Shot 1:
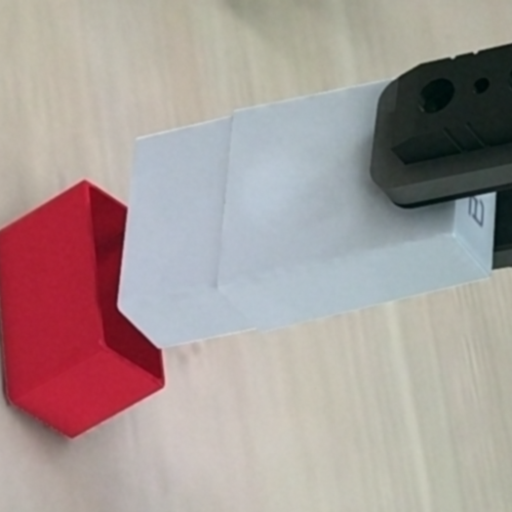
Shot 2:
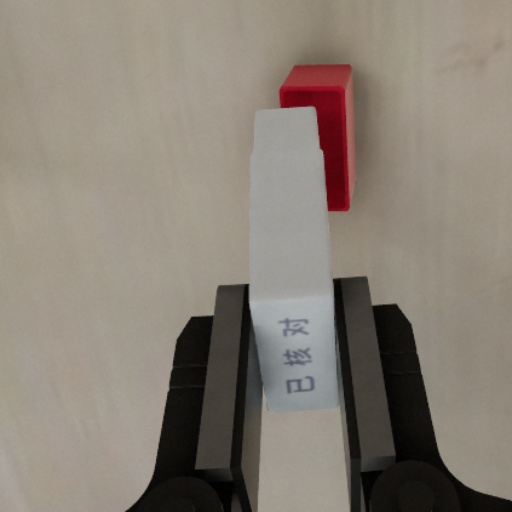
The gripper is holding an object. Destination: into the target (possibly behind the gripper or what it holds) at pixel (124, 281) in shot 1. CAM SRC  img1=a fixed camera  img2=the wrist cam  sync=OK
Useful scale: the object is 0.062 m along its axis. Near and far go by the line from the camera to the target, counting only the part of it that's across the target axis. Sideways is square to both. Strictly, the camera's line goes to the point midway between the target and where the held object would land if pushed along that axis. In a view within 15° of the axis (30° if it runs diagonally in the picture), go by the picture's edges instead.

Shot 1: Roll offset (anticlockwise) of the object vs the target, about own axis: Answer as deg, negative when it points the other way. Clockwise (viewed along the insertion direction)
-1
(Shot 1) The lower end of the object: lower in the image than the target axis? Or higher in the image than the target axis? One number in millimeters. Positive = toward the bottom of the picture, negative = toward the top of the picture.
-3.8
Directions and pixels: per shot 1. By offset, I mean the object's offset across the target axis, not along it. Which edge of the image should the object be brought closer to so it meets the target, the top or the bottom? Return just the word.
bottom
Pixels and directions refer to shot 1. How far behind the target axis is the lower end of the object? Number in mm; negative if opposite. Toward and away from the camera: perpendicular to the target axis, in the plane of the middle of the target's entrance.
-3.6
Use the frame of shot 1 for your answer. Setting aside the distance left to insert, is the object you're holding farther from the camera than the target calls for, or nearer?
Nearer
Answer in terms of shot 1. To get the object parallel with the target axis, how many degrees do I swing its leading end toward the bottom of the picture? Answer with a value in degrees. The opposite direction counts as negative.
16
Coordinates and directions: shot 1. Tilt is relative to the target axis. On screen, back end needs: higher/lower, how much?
Higher, 16°
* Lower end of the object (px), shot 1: x=147, y=242
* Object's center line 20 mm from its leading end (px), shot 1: x=251, y=220
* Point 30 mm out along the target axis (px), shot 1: x=260, y=203
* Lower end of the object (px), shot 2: x=290, y=165
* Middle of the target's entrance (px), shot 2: x=315, y=152
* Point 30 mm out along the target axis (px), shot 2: x=297, y=202
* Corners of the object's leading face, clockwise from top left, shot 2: x=254, y=110, x=315, y=106, x=321, y=213, x=268, y=217
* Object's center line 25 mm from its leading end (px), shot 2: x=292, y=228
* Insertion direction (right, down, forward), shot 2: [0.12, -0.45, 0.88]
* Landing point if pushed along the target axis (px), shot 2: x=296, y=150
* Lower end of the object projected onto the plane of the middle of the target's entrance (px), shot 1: x=105, y=267
